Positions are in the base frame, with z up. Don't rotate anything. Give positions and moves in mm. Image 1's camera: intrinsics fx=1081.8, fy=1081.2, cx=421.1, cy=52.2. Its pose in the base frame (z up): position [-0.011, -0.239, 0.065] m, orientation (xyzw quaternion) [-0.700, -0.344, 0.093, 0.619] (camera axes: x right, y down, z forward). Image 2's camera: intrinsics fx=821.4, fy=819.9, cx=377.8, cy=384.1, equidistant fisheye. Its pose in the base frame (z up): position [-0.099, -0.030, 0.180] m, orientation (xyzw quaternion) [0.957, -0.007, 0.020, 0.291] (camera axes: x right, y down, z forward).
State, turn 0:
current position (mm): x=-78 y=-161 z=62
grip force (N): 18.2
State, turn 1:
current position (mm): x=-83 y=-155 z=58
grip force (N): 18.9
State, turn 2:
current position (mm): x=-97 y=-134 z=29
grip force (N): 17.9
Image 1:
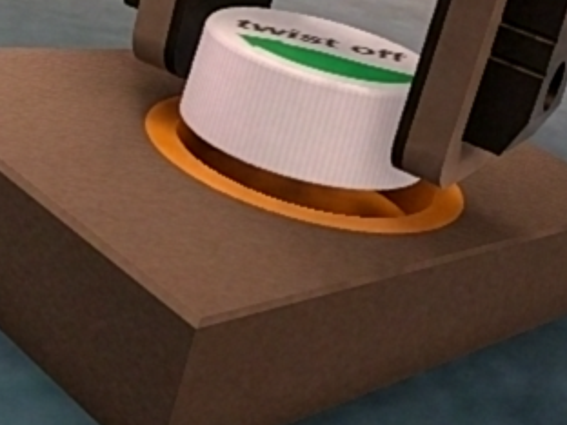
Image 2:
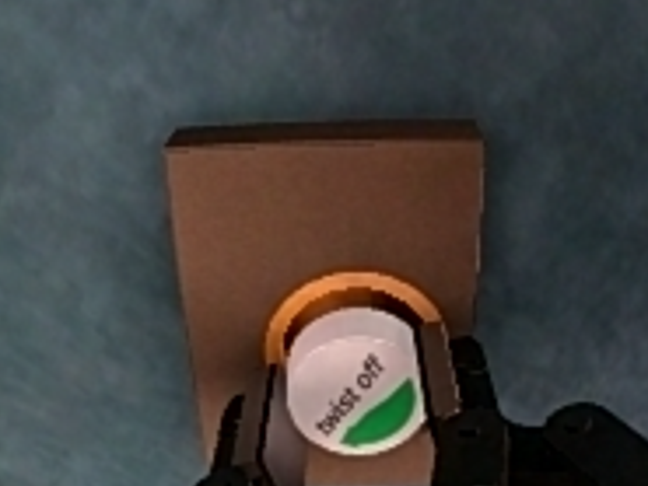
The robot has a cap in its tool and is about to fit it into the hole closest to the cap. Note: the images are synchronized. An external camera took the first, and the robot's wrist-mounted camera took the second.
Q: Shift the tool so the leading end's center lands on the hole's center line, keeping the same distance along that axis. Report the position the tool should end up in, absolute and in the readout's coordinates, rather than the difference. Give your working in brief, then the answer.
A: Now at x=-97 y=-134 z=29
Move by x=0 y=2 z=0
x: -97 + 0 = -97
y: -134 + 2 = -132
z: 29 + 0 = 29
So: x=-97 y=-132 z=29
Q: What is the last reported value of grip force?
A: 17.9 N
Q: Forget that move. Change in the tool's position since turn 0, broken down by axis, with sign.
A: x=-19 y=27 z=-33
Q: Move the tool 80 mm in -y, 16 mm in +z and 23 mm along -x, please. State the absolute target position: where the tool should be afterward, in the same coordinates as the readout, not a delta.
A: x=-120 y=-214 z=45
